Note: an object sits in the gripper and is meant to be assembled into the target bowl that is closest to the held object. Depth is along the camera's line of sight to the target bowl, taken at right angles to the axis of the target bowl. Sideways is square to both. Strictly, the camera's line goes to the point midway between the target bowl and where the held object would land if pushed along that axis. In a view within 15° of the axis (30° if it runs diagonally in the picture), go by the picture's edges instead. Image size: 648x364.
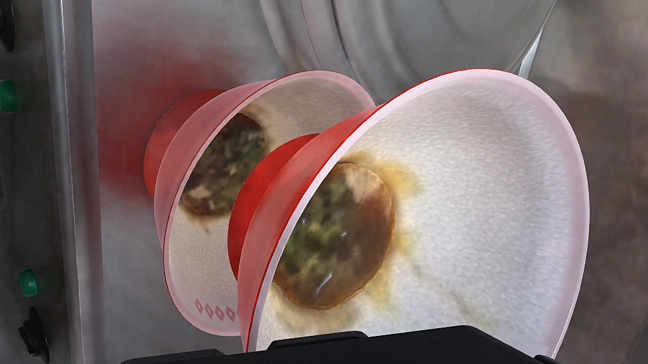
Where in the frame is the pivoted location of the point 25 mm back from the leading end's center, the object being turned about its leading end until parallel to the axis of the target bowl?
(346, 246)

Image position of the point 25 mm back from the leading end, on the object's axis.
(340, 240)

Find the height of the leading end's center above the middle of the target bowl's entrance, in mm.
30

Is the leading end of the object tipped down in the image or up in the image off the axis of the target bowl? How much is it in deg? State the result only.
2.3 degrees down

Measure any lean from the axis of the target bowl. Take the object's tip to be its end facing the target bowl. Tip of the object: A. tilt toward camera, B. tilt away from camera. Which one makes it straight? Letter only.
A

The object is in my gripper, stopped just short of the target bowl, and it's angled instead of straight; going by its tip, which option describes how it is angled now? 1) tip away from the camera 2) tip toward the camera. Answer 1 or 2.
1

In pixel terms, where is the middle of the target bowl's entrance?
(293, 210)

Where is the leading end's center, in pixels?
(313, 225)

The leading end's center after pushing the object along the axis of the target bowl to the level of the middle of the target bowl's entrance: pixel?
(278, 202)

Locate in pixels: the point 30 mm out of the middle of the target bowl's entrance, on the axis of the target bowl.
(328, 233)

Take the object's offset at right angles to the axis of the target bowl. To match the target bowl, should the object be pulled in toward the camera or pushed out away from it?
Pushed out

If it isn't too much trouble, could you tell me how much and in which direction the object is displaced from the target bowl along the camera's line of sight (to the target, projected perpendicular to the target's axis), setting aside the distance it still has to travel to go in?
17 mm toward the camera

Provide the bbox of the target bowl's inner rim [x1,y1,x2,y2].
[170, 75, 382, 332]

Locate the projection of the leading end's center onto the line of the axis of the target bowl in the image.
(327, 232)
